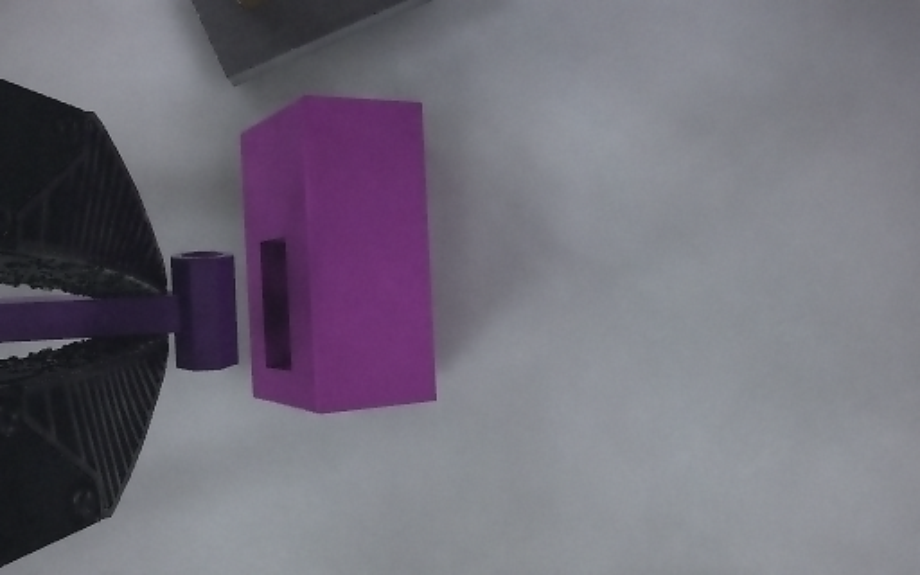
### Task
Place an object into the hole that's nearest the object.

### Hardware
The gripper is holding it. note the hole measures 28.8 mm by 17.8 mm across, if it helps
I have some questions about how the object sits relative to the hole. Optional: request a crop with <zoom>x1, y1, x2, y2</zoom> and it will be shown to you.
<zoom>0, 60, 430, 490</zoom>
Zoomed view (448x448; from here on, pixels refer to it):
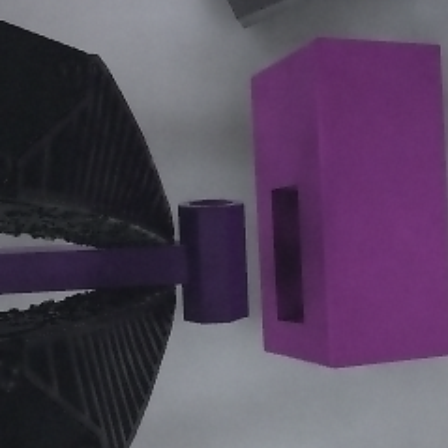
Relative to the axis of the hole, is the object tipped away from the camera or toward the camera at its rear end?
Away
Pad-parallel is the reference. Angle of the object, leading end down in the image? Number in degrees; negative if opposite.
0
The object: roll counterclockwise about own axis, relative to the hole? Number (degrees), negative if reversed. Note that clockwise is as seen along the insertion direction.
-10
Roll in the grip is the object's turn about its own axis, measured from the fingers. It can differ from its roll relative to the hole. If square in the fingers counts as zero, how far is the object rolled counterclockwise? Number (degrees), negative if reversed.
-11
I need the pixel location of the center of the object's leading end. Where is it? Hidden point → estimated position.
[246, 258]
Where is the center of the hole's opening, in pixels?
[287, 254]
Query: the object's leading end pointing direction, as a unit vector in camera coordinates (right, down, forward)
[0.96, -0.04, 0.26]
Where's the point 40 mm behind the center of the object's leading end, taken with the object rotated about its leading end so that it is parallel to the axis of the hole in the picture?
[36, 269]
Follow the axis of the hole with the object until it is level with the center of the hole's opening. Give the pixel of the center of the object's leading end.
[285, 256]
